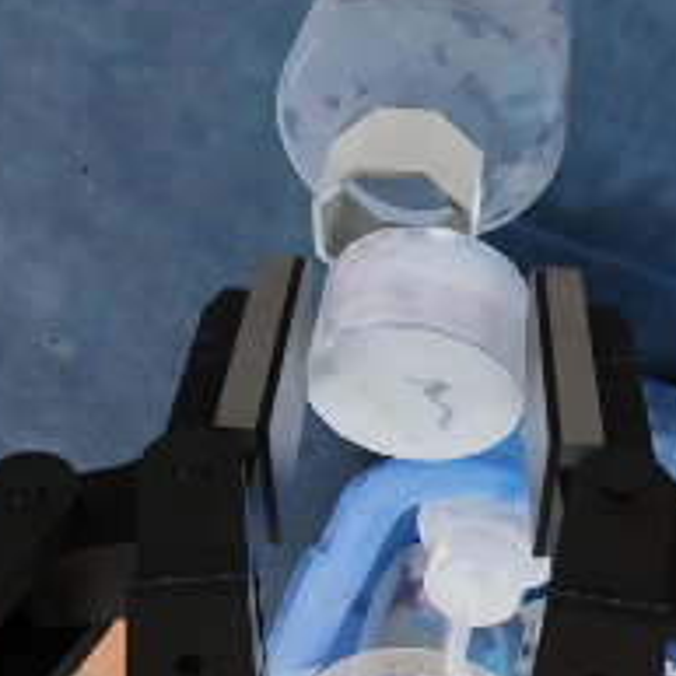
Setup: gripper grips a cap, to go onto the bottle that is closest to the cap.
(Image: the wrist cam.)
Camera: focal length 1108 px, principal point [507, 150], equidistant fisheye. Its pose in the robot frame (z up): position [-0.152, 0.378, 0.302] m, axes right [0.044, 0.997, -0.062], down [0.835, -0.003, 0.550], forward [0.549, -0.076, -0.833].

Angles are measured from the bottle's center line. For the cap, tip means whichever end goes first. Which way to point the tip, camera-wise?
Away from the camera.
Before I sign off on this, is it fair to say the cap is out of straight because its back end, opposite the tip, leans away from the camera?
Yes
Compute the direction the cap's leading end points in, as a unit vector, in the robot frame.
[-0.11, 0.01, -0.99]
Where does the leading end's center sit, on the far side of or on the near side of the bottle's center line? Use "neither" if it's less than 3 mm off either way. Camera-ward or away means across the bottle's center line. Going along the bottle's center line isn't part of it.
far side
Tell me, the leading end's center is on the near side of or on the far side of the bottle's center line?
far side
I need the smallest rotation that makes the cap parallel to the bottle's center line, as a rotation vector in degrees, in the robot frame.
[-1, -6, 0]
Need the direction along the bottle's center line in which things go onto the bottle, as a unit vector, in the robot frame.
[0.00, 0.00, -1.00]
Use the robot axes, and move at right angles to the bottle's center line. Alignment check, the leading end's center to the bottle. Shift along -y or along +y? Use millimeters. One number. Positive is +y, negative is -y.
-6.1
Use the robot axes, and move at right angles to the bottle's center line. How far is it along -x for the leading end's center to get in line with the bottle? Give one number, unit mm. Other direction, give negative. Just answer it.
8.4
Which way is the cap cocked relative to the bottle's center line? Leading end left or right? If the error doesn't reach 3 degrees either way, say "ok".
ok
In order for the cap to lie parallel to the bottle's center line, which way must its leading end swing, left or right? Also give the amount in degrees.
1.0 degrees right
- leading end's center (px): [429, 295]
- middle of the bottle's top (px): [390, 235]
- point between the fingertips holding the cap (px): [416, 337]
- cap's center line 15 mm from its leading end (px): [417, 368]
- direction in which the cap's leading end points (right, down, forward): [0.07, -0.64, 0.77]
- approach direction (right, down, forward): [0.06, -0.55, 0.83]
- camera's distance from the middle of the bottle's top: 17.8 cm
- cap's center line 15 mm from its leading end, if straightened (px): [417, 360]
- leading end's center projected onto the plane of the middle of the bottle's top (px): [432, 276]
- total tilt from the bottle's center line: 6.2 degrees
